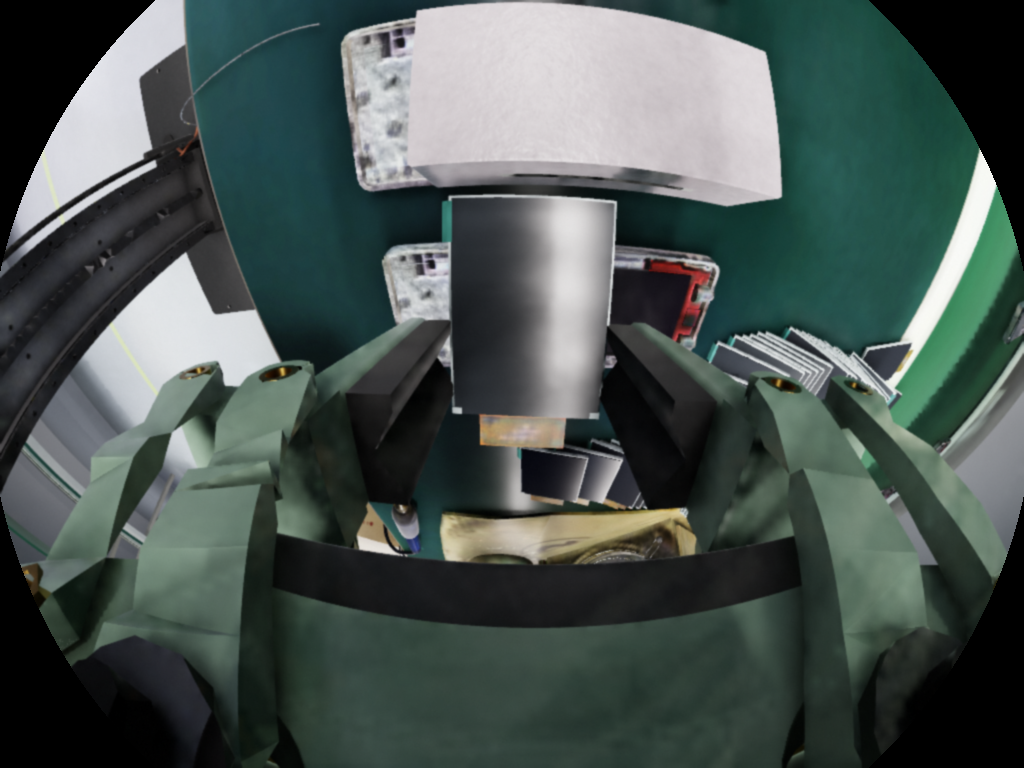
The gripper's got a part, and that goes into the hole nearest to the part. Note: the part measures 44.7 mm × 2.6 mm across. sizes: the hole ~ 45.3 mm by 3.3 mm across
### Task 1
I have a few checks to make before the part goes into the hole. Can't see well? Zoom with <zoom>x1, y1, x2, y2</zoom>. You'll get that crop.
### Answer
<zoom>280, 20, 750, 490</zoom>
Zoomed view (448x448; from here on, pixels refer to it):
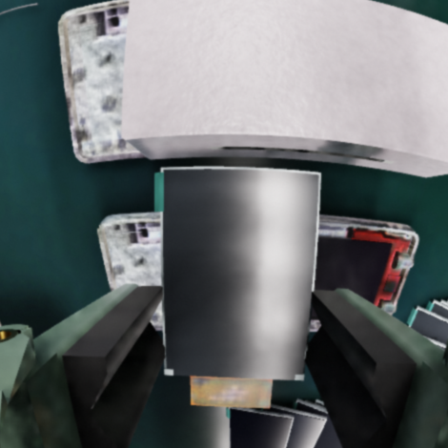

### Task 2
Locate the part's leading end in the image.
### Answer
[237, 166]

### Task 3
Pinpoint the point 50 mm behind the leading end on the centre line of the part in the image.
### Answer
[234, 343]

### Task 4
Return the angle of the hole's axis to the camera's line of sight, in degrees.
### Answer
77°

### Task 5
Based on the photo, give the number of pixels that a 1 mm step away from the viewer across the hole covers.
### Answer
0.9

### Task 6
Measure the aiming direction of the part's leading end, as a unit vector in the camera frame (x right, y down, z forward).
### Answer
[0.01, -0.93, -0.36]

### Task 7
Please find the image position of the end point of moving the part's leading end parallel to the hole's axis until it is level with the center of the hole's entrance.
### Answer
[237, 149]

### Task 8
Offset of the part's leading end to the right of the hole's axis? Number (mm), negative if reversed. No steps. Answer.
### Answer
-18

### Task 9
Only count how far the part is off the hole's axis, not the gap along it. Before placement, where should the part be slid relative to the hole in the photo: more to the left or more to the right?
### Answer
It should be slid more to the right.

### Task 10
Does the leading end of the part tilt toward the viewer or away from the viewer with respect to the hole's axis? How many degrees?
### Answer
toward, 1°
